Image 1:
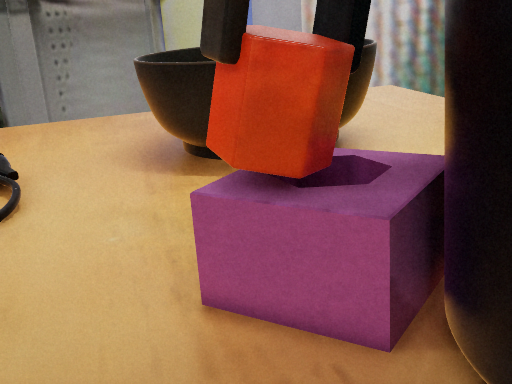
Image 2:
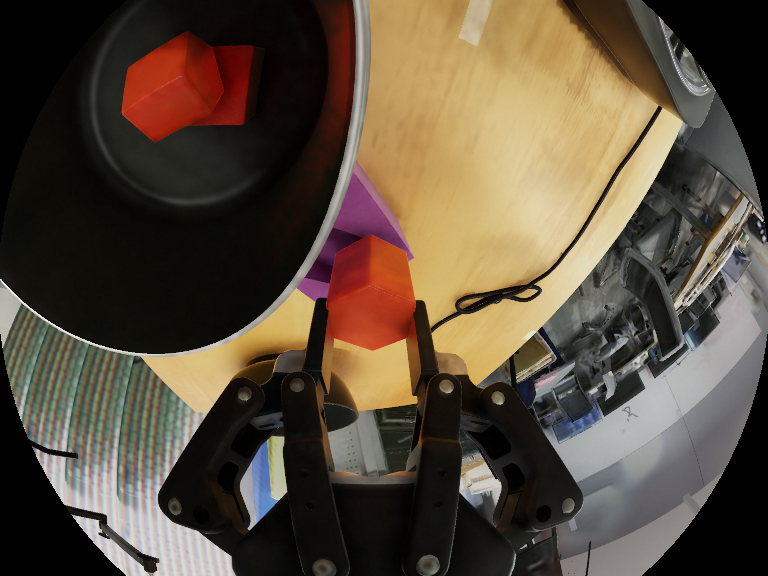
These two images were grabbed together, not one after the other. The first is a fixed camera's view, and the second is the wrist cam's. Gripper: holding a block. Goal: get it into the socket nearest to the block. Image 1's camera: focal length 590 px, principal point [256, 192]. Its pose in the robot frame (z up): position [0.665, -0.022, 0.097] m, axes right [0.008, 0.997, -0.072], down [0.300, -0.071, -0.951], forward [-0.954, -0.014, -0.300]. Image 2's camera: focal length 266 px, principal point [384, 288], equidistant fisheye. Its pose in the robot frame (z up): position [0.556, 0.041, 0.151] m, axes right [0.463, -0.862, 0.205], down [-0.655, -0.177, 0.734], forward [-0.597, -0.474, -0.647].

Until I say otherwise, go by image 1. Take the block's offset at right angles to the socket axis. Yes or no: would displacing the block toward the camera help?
No
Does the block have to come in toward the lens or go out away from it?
out
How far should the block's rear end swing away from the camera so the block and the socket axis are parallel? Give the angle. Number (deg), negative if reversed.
2
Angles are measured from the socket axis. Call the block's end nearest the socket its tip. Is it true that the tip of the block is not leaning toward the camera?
Yes
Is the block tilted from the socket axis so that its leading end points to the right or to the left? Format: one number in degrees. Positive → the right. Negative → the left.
-13
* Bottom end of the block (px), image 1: [268, 156]
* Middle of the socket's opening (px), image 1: [328, 170]
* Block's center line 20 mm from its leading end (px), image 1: [277, 97]
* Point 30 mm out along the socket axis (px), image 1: [325, 82]
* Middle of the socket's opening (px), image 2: [330, 258]
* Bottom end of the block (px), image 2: [371, 267]
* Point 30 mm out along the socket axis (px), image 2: [335, 300]
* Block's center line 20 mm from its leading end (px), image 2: [371, 292]
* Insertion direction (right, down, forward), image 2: [-0.20, -0.73, 0.65]
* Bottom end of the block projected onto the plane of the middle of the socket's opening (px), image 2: [369, 258]
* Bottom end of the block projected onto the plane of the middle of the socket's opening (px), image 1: [269, 179]
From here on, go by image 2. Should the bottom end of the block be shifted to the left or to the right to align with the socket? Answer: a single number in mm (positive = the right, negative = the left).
-21
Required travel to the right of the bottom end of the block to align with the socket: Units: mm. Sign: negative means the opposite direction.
-21
